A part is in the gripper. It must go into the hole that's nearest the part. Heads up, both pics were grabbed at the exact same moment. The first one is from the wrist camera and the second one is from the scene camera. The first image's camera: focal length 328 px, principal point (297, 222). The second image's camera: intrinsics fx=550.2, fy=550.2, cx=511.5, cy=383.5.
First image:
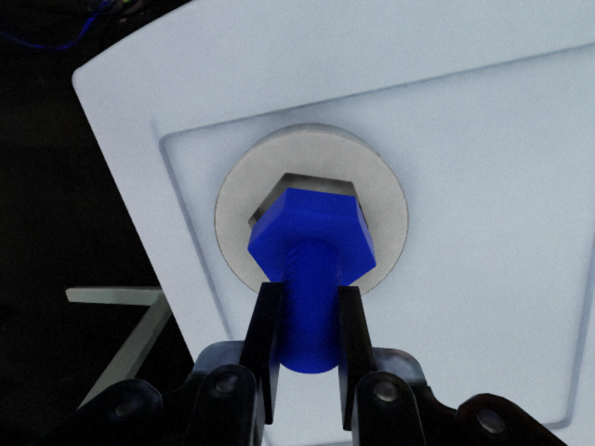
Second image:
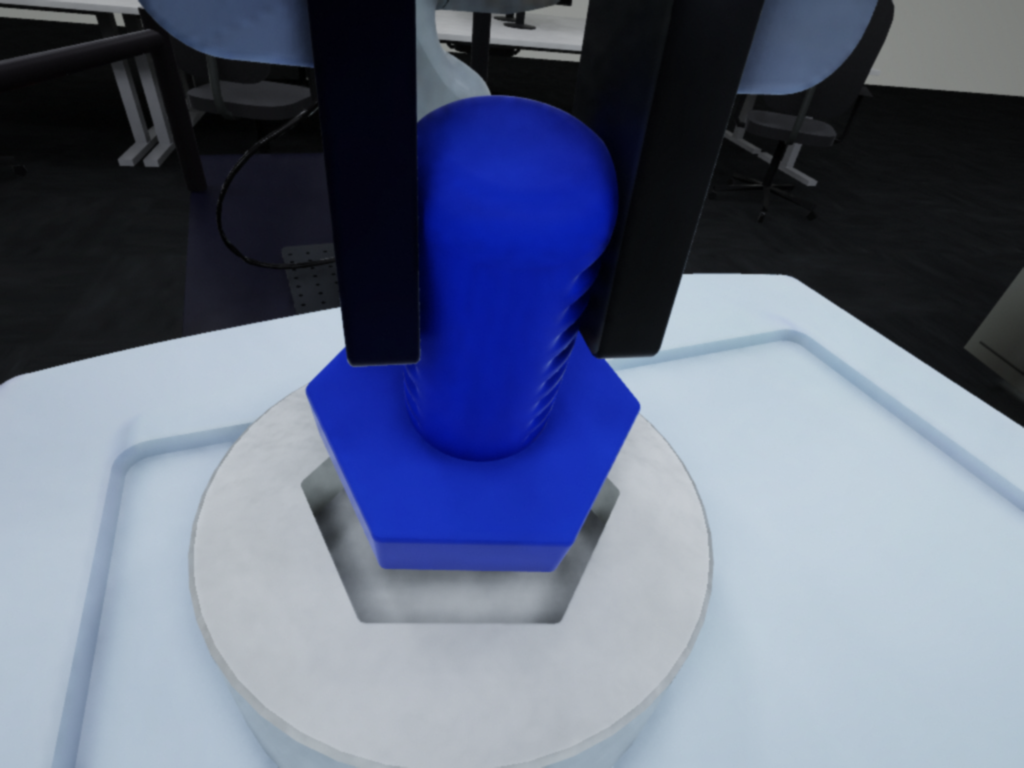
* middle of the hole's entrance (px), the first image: (310, 230)
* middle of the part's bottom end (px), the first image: (313, 234)
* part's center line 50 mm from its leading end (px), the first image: (308, 341)
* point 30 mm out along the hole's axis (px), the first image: (309, 263)
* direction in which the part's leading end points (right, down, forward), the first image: [0.07, -0.65, 0.76]
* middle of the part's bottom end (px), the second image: (472, 439)
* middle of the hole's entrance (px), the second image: (464, 487)
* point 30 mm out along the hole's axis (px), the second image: (473, 353)
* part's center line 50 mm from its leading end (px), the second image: (503, 203)
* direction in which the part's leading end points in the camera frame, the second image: [-0.12, 0.56, 0.82]
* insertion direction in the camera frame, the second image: [-0.10, 0.78, 0.62]
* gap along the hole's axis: 9.5 mm
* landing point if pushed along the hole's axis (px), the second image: (470, 475)
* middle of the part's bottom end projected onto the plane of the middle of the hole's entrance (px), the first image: (313, 225)

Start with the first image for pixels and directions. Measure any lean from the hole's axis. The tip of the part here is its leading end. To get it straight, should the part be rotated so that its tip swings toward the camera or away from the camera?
Away from the camera

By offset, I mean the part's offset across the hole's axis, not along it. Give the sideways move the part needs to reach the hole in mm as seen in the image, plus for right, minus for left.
-1.3 mm

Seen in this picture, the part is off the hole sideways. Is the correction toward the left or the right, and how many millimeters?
Toward the left, 1.3 mm

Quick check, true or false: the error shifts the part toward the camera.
True

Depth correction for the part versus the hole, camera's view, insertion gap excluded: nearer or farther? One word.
farther

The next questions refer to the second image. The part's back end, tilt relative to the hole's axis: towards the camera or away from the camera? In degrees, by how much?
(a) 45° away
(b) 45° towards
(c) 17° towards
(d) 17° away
c

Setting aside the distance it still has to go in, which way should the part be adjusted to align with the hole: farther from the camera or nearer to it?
Nearer
